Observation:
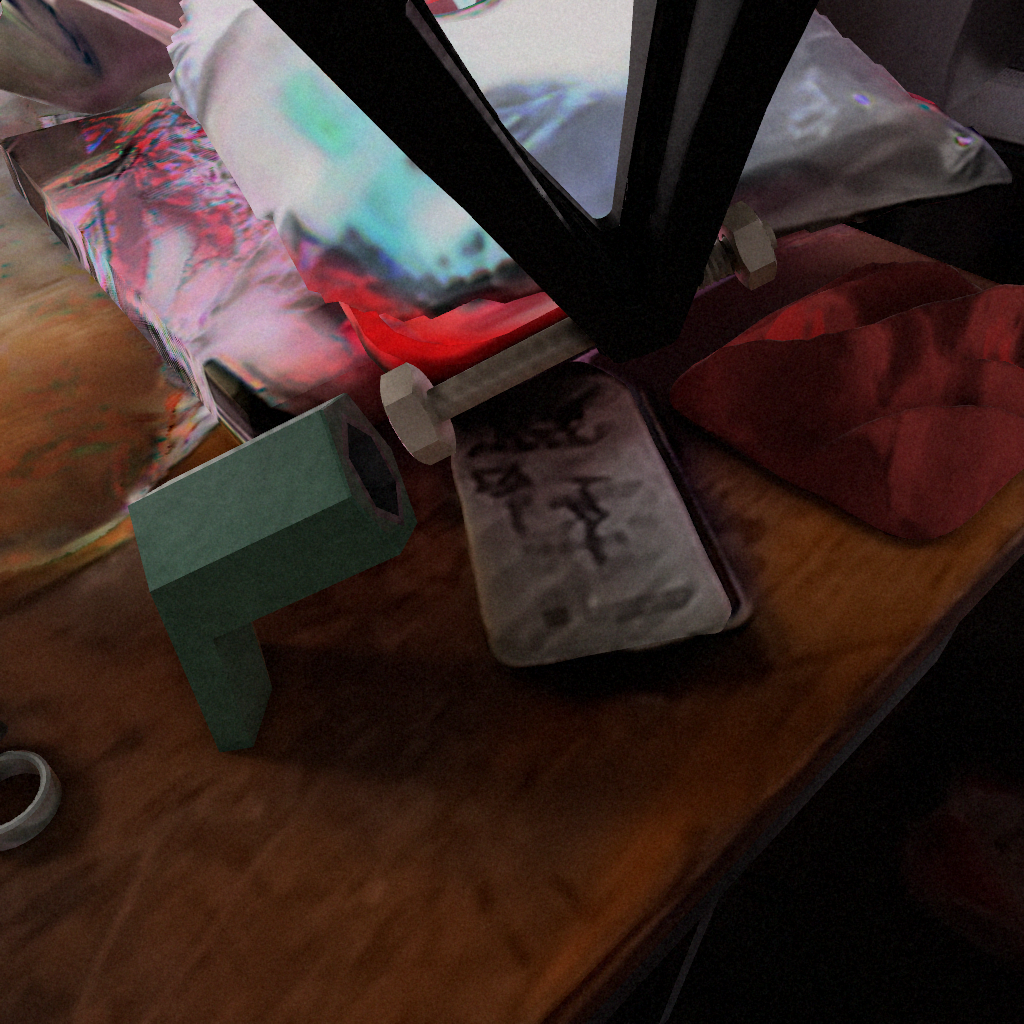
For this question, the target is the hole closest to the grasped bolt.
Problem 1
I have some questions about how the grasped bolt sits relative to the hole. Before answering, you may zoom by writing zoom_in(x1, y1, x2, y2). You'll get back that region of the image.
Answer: zoom_in(250, 260, 650, 660)
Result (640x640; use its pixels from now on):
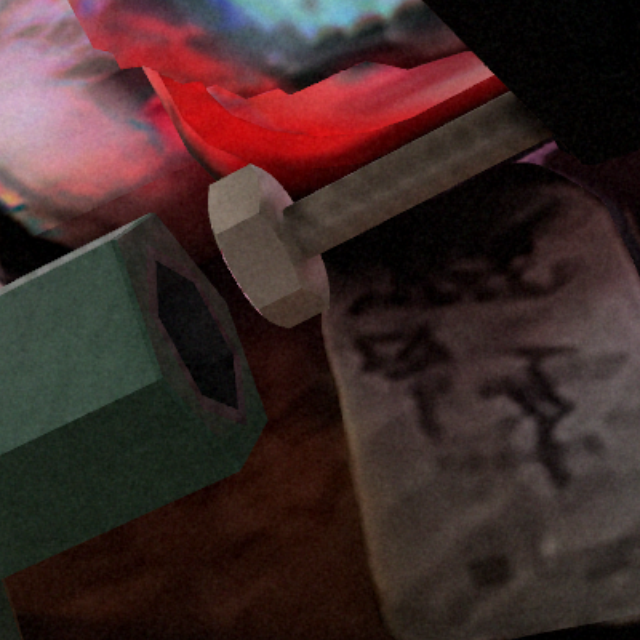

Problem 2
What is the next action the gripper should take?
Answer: Shift the grasped bolt 5 mm down in the image and 2 mm farther from the camera. Then guide it straight in.

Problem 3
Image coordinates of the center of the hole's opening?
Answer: (197, 336)

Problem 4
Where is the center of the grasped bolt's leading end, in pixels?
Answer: (243, 261)

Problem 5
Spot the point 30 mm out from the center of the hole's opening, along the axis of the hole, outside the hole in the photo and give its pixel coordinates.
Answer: (447, 216)

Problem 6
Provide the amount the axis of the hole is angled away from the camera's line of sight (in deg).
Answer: 72

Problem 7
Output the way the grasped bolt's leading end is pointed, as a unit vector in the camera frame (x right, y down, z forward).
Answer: [-0.89, 0.43, 0.18]

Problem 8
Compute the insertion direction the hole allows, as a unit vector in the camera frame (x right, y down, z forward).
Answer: [-0.89, 0.40, 0.19]

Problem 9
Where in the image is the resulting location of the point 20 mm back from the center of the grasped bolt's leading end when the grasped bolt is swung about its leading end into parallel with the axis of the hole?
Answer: (414, 177)

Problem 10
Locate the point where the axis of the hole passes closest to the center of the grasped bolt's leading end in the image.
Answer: (269, 301)

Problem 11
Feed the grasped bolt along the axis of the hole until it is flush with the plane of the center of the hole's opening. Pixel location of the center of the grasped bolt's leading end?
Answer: (170, 296)

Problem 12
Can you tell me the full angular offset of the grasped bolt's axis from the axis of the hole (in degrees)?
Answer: 2
